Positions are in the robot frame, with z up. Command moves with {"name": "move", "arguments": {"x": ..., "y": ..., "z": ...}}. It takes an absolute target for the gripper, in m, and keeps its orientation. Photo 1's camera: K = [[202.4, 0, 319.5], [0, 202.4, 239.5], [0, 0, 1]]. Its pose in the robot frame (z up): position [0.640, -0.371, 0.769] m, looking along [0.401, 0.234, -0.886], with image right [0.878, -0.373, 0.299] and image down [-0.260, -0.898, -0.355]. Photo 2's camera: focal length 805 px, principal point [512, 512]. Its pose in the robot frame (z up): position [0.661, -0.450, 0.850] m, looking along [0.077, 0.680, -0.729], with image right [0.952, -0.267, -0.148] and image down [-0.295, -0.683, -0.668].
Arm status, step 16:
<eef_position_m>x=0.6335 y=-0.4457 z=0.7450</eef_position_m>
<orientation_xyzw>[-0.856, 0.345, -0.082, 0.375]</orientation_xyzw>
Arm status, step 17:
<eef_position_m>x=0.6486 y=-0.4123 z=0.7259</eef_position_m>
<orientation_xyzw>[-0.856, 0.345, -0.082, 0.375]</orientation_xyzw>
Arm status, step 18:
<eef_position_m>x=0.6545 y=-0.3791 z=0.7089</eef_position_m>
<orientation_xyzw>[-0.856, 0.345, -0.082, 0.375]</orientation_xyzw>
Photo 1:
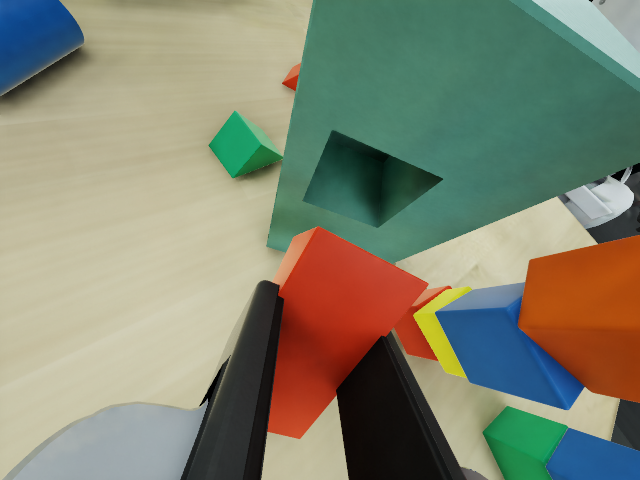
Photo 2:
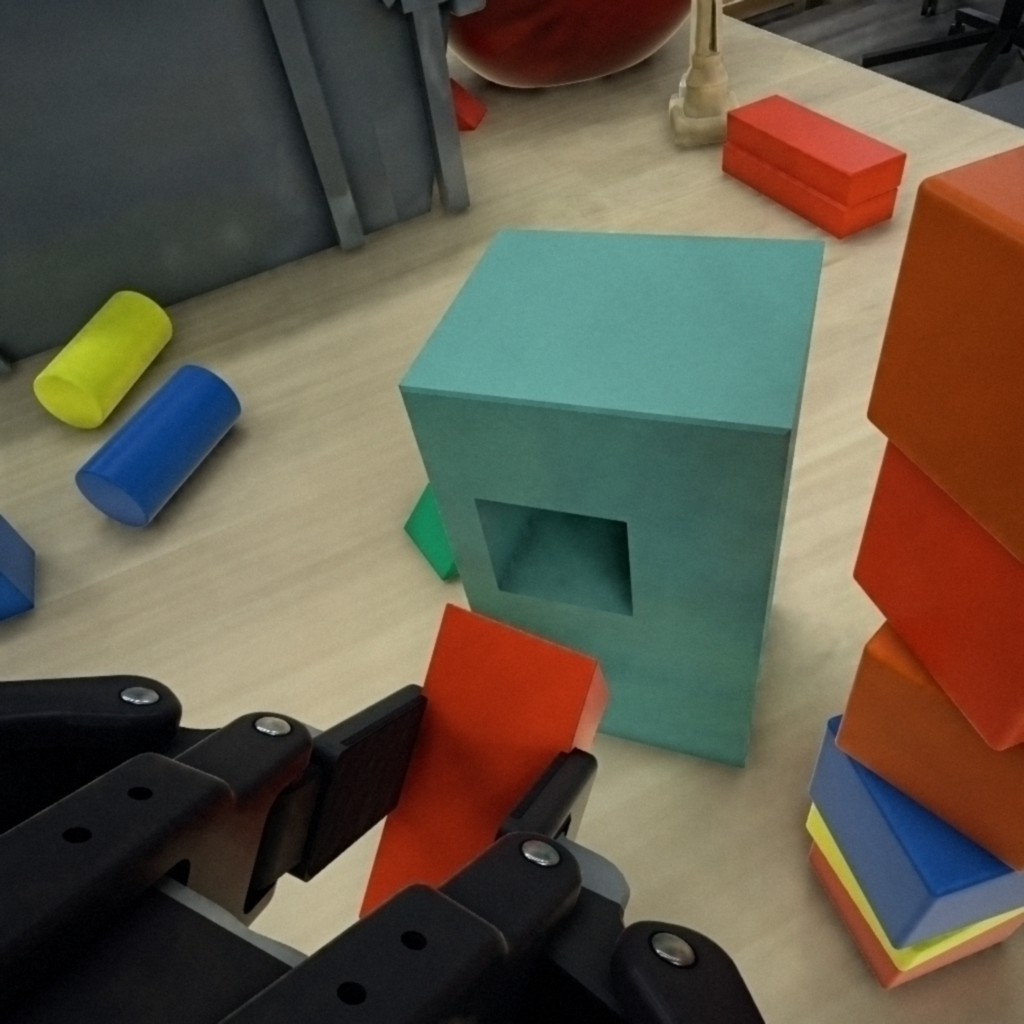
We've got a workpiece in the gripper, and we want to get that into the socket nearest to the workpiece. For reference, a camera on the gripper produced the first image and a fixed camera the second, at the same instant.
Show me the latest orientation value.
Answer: [-0.856, 0.345, -0.082, 0.375]

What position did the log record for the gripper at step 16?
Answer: x=0.6335 y=-0.4457 z=0.7450

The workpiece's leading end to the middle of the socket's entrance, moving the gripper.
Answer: {"name": "move", "arguments": {"x": 0.6650, "y": -0.3626, "z": 0.7127}}
